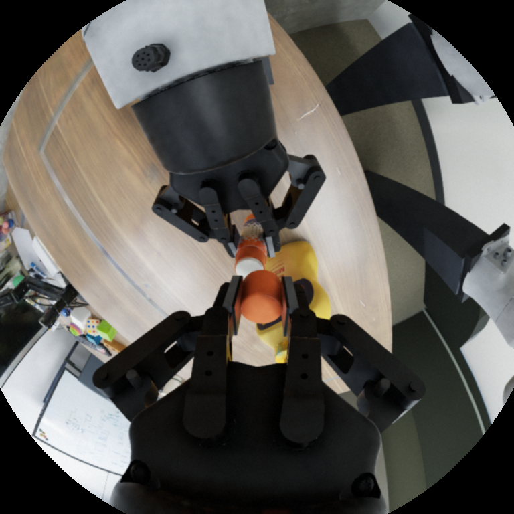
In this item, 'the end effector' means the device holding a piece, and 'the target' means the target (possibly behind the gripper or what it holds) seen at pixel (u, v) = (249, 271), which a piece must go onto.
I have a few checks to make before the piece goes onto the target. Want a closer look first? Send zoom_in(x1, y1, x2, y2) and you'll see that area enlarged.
zoom_in(210, 240, 310, 340)
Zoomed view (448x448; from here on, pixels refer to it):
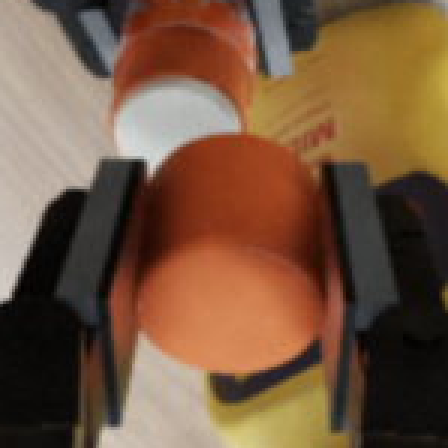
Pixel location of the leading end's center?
[233, 204]
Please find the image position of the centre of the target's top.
[175, 138]
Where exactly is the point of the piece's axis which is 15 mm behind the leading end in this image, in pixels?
[231, 267]
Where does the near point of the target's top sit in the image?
[179, 84]
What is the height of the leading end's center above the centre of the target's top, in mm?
19.5
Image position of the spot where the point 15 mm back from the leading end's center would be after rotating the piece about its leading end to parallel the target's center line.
[229, 271]
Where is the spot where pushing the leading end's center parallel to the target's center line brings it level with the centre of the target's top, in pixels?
[236, 131]
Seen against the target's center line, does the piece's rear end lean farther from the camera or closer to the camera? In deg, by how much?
3° closer
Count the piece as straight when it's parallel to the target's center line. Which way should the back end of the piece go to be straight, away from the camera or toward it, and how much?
Away from the camera, 3 degrees.
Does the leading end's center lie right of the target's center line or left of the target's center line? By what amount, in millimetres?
10.7 mm right
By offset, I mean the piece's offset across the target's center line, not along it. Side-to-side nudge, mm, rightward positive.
-10.7 mm
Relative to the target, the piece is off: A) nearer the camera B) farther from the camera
A
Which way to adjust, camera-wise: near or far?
Far.
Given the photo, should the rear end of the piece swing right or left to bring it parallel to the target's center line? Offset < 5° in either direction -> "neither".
neither
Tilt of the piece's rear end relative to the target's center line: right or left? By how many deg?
1° right
